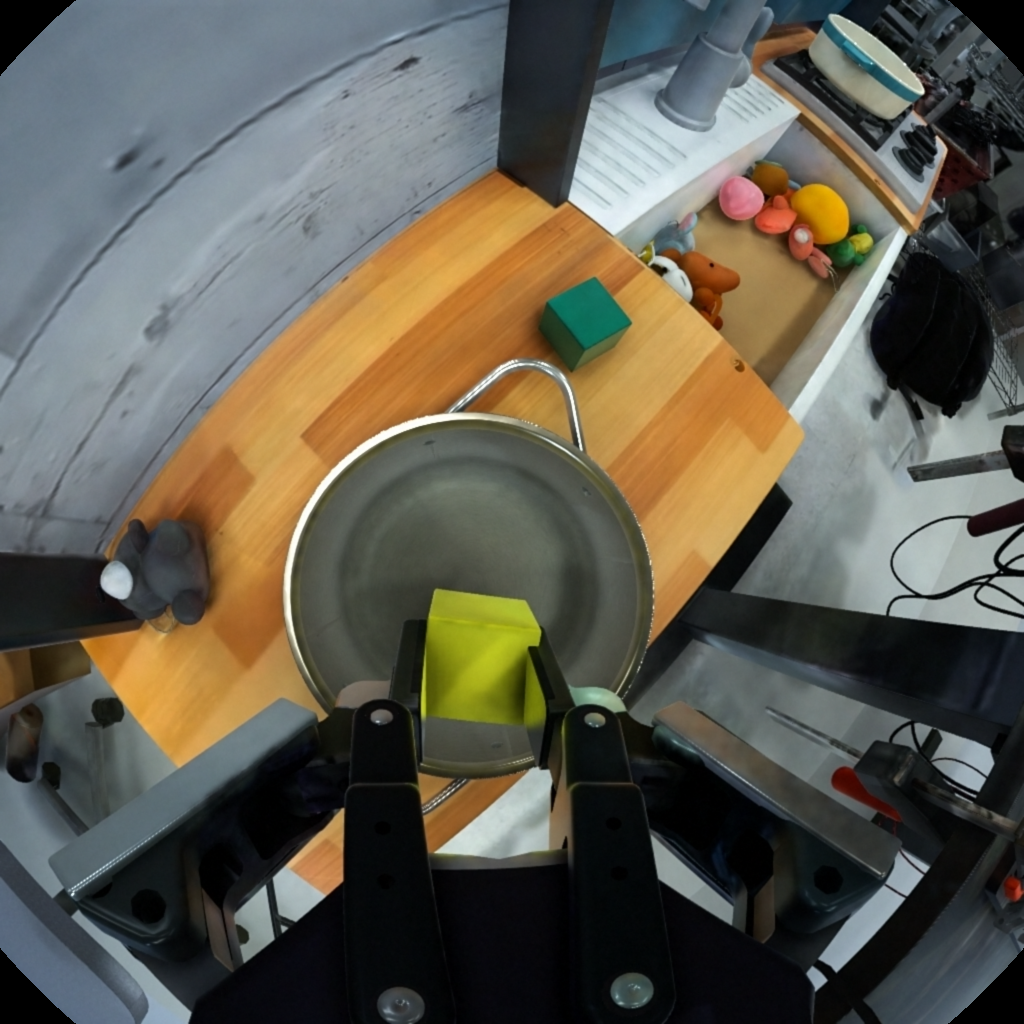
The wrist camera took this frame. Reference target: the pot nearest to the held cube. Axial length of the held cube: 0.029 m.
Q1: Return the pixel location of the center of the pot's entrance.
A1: (468, 605)
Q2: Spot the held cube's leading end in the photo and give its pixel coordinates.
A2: (474, 637)
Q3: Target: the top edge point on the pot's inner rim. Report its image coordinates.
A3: (469, 418)
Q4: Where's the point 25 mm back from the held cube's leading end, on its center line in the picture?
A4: (477, 668)
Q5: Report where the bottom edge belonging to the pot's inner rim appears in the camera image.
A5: (471, 774)
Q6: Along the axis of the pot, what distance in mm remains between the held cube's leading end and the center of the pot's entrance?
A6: Unclear when looking along the axis: probably 0 to 12 mm. A look from the side would help.
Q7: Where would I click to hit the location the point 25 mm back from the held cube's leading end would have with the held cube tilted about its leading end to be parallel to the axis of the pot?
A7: (475, 656)
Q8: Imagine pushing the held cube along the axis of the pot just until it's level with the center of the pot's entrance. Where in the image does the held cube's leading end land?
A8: (474, 633)
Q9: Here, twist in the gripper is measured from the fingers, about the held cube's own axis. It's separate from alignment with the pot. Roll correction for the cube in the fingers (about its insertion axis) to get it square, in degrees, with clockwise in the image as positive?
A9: -6°
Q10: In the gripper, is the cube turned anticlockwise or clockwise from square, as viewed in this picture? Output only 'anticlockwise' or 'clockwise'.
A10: clockwise
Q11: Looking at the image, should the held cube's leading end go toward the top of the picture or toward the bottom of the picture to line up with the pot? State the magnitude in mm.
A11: up, 9.7 mm
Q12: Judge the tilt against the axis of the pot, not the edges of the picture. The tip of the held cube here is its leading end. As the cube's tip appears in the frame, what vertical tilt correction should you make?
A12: Tip tilted down
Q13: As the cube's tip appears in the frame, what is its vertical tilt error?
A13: Tip tilted up
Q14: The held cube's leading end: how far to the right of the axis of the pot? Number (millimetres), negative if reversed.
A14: 2.0
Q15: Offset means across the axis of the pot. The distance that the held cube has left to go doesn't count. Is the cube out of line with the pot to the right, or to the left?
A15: right
